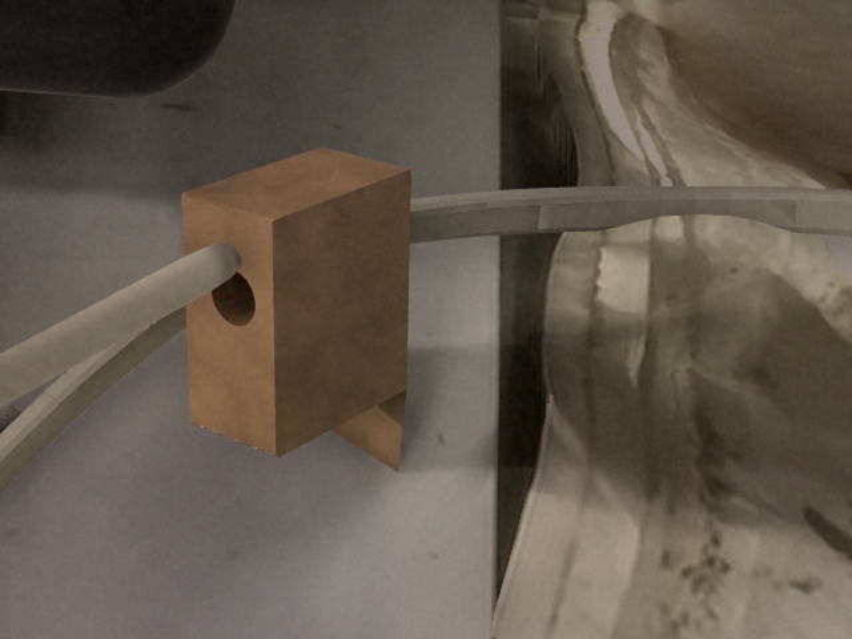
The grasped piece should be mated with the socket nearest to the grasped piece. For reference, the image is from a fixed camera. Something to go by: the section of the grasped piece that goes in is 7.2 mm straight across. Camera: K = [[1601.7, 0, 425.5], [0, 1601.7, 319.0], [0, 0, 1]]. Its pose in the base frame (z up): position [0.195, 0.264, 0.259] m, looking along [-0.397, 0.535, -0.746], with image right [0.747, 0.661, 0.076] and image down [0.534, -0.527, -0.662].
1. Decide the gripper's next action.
Swing the grasped piece's back end 6 deg toward the top of the picture and 7 deg toward the viewer, pivoting on its leading end. Move the grasped piece 6.9 mm toward the bottom of the picture and 5.5 mm away from the viewer. Then guide it straight in.

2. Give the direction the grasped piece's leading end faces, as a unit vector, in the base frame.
[0.00, 0.99, -0.16]

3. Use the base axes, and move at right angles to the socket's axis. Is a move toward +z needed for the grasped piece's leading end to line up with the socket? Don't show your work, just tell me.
no

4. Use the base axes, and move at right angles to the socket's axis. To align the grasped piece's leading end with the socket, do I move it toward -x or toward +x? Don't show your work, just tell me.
+x

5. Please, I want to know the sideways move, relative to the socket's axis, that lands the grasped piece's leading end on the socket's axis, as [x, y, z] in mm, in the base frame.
[1.4, -2.7, -8.3]

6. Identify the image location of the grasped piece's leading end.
x=235, y=253

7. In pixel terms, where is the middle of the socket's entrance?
x=233, y=297

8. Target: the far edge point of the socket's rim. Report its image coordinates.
x=214, y=304

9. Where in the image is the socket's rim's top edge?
x=221, y=269

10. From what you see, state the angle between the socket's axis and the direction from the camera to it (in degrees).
48

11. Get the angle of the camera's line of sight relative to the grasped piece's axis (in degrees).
54

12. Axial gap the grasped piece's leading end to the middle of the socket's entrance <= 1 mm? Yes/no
yes

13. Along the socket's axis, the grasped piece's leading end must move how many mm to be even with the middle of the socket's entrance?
0.7 mm

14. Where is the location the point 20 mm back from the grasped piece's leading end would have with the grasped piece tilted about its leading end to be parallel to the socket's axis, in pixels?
x=149, y=286

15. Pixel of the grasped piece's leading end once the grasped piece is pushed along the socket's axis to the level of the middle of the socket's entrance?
x=238, y=252
